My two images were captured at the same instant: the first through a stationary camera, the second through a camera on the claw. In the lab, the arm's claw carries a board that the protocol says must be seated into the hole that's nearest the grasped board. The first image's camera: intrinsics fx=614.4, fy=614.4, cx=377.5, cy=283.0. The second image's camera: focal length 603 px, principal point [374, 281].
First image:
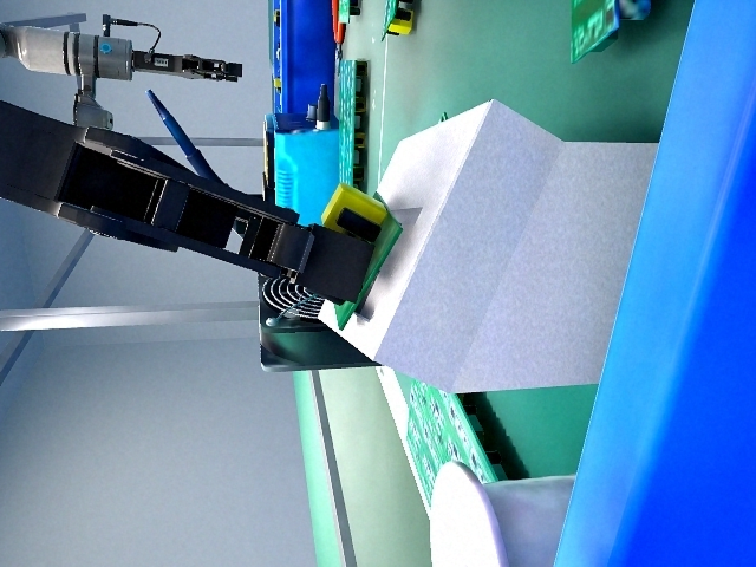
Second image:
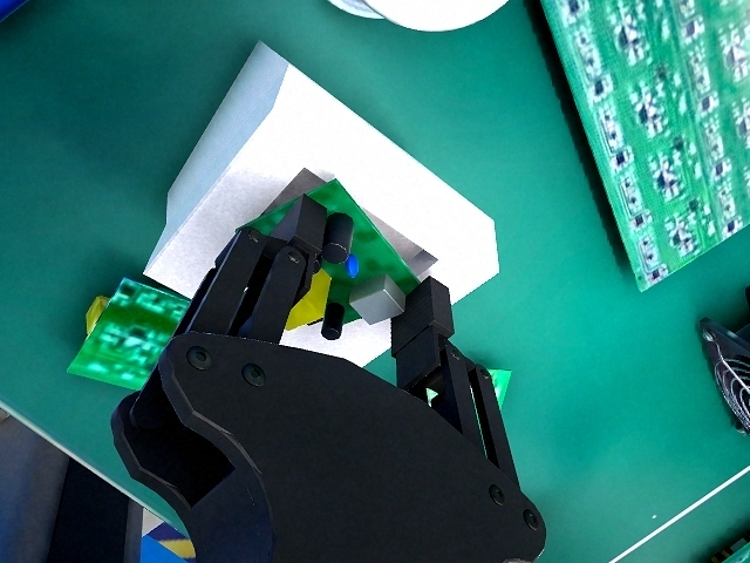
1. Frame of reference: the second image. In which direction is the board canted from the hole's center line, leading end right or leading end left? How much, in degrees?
right, 1°

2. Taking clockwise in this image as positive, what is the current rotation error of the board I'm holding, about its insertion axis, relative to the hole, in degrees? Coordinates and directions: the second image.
+17°

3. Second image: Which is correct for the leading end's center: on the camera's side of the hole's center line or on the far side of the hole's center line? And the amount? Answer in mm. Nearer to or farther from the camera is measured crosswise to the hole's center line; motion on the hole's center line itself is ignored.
0 mm

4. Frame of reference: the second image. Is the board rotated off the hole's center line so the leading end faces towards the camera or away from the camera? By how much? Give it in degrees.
0°
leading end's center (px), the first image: [362, 256]
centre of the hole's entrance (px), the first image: [373, 260]
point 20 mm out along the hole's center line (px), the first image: [320, 234]
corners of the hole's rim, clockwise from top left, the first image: [377, 211], [423, 206], [369, 322], [334, 303]
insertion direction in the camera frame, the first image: [0.87, 0.41, 0.28]
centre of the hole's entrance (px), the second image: [336, 252]
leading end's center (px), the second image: [334, 260]
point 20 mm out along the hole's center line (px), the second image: [328, 300]
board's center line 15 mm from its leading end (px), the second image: [327, 297]
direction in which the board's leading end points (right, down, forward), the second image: [0.09, -0.71, 0.70]
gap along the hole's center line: 4 mm
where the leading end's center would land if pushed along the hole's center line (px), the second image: [336, 250]
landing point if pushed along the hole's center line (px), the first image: [373, 261]
